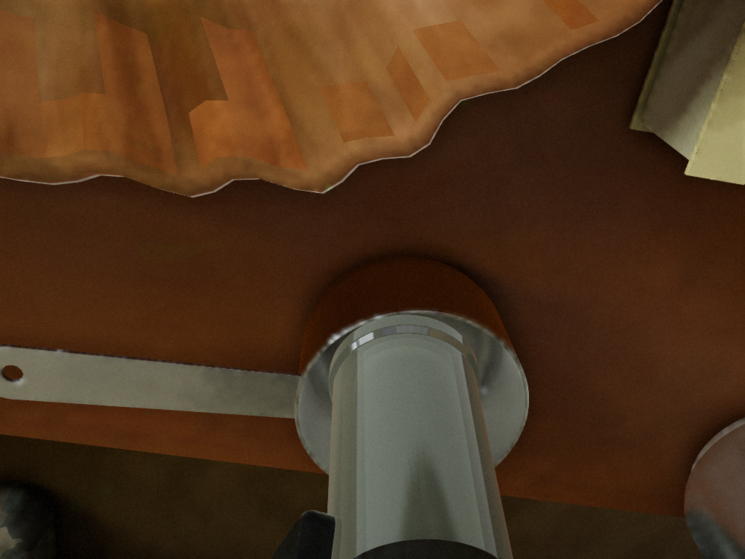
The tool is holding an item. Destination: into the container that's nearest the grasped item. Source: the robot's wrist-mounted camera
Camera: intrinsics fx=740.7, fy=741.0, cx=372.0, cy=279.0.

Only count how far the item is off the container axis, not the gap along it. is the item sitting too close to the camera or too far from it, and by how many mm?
too close to the camera, 12 mm

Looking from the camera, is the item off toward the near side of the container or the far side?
Near side

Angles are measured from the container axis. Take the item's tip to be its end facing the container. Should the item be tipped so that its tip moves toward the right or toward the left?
Its tip should move toward the left.

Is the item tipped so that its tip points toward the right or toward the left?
Its tip points toward the right.

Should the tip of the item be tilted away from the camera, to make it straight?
Yes

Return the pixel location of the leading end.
(403, 375)

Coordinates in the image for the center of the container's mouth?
(412, 412)

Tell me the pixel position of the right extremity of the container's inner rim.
(525, 396)

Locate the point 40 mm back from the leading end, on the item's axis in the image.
(414, 519)

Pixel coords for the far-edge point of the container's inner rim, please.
(423, 496)

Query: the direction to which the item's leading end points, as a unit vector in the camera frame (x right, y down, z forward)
[-0.01, -0.53, 0.85]

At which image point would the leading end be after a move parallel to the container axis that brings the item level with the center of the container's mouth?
(403, 371)
